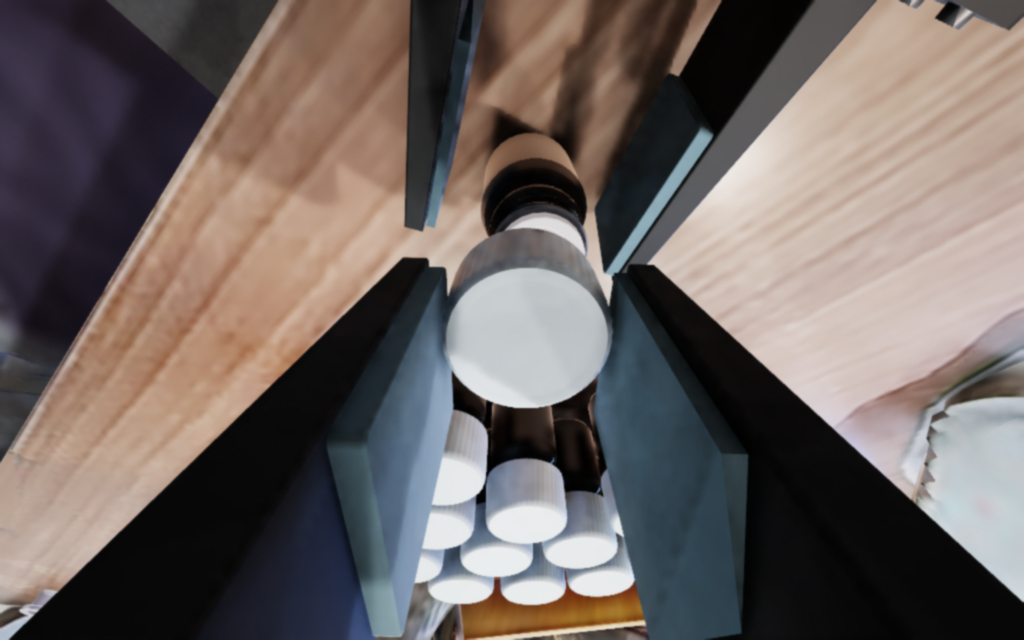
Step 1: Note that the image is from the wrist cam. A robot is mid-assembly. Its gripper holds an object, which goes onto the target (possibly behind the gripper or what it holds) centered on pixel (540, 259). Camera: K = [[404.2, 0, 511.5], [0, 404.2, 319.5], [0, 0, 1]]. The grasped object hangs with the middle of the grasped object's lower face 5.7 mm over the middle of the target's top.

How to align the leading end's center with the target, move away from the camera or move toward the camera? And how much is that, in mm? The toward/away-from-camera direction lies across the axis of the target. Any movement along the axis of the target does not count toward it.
4.8 mm toward

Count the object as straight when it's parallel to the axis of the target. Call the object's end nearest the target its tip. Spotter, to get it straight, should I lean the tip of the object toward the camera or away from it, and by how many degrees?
Toward the camera, 9°

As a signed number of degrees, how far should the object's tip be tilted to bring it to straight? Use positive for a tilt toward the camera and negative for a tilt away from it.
+9°

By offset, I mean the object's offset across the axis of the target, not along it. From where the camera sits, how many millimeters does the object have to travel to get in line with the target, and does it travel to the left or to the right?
3.8 mm, to the right

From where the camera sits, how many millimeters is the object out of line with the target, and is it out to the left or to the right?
3.8 mm, to the left

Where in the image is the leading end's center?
[524, 299]

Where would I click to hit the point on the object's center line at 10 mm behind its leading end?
[525, 325]

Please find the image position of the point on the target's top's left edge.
[496, 264]

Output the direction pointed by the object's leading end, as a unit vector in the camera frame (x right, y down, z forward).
[0.01, -0.47, 0.88]

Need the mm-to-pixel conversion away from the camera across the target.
4.7

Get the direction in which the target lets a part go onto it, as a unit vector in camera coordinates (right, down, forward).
[-0.01, -0.60, 0.80]

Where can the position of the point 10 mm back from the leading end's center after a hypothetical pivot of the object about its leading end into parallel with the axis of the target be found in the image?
[527, 332]

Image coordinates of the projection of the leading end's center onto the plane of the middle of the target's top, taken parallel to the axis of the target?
[523, 283]
